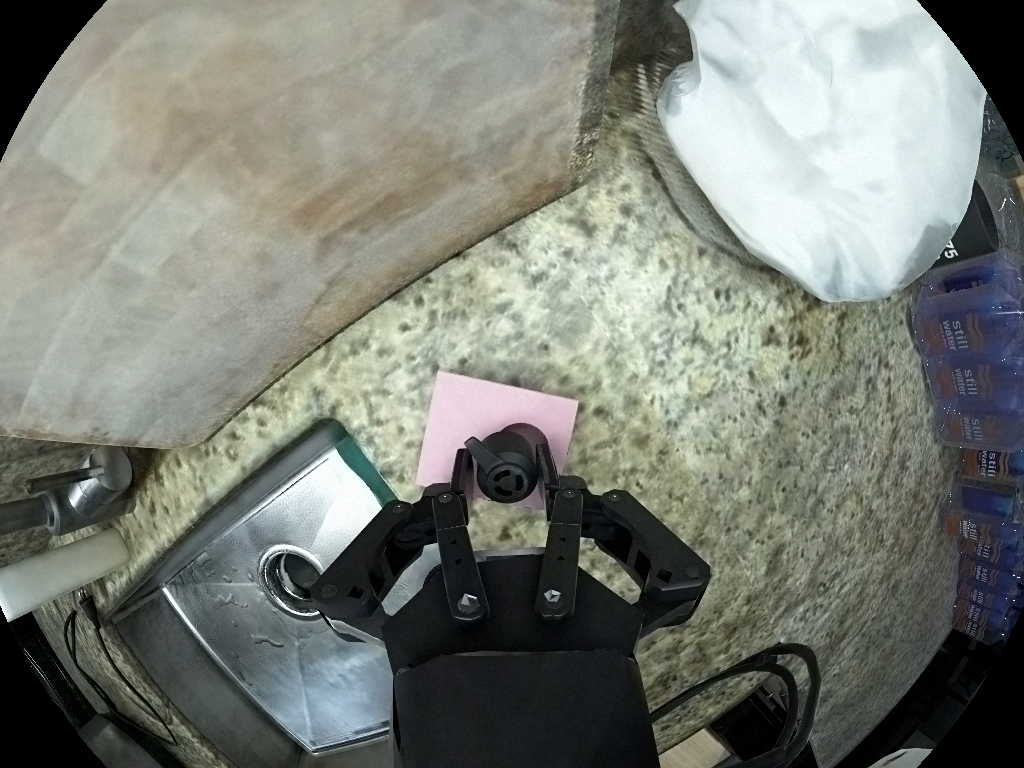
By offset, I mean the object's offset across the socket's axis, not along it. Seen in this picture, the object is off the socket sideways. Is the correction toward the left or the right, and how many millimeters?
Toward the right, 9.4 mm

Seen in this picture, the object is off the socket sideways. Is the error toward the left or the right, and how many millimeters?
Toward the left, 9.4 mm

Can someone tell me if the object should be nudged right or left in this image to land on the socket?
It should be nudged right.

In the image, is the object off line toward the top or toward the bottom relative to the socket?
Toward the bottom

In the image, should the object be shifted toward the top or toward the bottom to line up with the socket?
Toward the top

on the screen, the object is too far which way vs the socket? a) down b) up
a

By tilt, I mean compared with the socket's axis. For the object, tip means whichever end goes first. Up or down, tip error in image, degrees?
Up 15°
